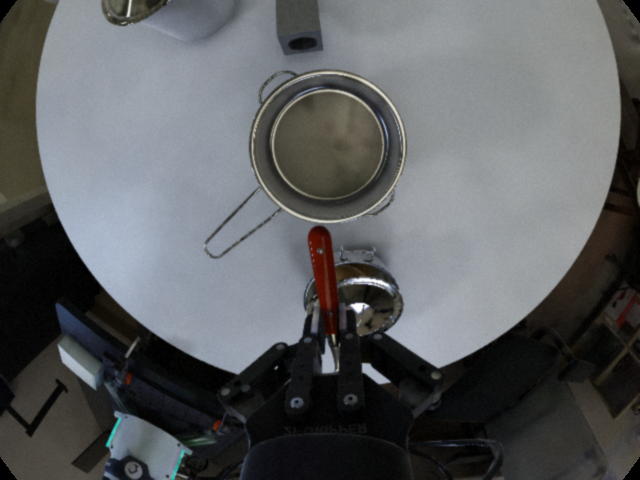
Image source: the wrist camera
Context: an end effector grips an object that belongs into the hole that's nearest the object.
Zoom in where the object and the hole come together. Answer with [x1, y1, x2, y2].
[150, 0, 510, 360]
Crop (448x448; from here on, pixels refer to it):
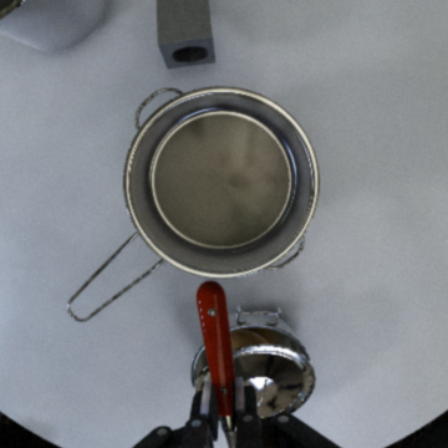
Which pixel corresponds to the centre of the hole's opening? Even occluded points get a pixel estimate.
[190, 54]
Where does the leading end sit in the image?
[208, 280]
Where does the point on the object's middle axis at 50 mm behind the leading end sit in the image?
[220, 360]
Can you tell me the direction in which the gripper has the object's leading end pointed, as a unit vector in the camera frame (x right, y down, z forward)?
[-0.15, -0.97, -0.18]
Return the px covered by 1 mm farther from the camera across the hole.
0.9
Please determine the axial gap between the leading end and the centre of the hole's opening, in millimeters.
143.0 mm
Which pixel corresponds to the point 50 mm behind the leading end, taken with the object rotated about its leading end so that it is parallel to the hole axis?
[215, 363]
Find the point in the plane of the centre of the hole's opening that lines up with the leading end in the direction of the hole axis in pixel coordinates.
[189, 65]
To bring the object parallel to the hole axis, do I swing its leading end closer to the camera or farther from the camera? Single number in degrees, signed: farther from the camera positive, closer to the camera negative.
4.4
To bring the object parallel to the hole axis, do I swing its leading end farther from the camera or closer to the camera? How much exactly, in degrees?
farther, 4.4°
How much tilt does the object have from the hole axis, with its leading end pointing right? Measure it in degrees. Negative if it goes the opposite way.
-3.6
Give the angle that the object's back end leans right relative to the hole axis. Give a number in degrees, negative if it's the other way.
3.6
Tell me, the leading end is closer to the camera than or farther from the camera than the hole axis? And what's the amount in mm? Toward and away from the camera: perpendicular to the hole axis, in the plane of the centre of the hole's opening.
farther, 13.1 mm
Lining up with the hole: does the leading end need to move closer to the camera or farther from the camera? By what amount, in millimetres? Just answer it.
closer, 13.1 mm
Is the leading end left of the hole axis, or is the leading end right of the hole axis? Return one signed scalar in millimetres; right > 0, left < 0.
-0.8
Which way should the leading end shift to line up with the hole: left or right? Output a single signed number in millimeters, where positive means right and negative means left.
0.8
